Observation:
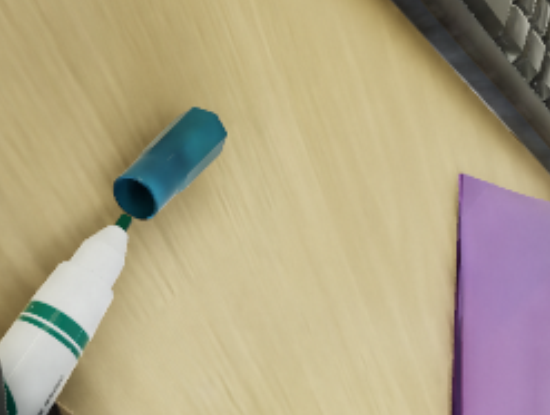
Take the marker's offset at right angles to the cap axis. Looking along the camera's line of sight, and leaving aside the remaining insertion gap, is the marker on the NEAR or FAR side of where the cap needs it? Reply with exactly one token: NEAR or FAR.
FAR

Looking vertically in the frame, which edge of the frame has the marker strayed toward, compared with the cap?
The bottom edge

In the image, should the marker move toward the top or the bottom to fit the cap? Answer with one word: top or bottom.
top

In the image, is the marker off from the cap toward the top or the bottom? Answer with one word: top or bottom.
bottom

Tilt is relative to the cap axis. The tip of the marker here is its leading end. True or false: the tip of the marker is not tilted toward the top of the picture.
False

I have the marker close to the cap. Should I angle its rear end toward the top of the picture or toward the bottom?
Top
